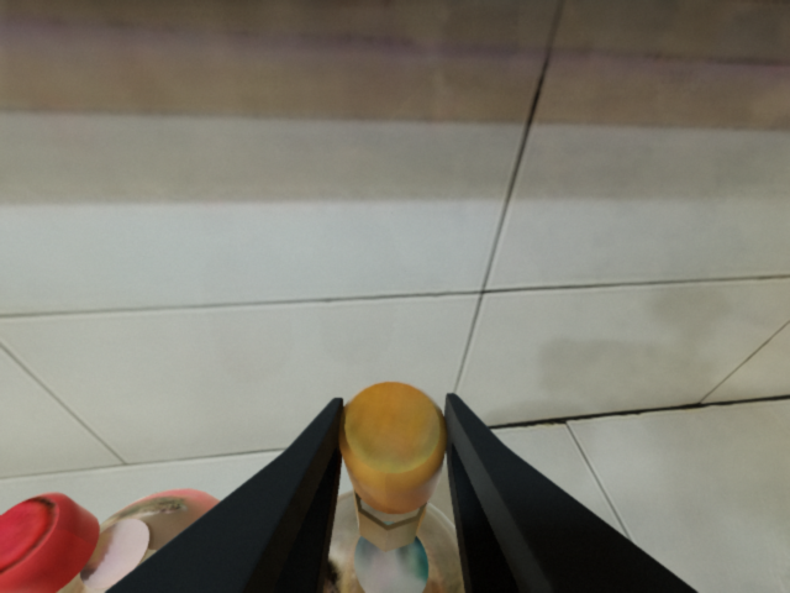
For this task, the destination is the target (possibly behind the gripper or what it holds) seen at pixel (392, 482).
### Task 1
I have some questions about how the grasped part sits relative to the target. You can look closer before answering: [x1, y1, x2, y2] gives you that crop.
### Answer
[270, 360, 490, 580]
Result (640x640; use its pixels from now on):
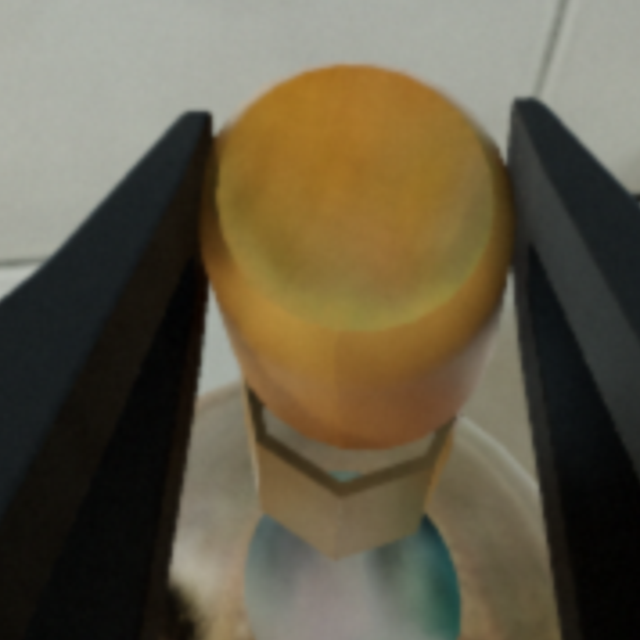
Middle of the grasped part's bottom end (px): (361, 294)
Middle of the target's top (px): (355, 359)
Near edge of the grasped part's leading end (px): (346, 452)
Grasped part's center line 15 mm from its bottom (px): (366, 242)
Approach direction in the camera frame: [-0.04, 0.76, 0.65]
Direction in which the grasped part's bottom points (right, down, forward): [-0.03, 0.72, 0.69]
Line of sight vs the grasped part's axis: 20.7°
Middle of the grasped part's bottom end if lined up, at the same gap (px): (356, 348)
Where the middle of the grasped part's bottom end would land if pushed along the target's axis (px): (360, 305)
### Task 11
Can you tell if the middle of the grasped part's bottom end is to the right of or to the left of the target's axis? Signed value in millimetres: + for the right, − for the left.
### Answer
0.0
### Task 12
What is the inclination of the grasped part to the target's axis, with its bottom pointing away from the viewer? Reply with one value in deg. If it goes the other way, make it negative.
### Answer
3.1
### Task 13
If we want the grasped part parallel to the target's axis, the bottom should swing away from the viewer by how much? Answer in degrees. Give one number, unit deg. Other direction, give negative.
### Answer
-3.1
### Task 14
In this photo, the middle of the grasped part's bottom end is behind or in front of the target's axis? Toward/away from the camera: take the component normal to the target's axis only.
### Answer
Behind
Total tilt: 3.1°
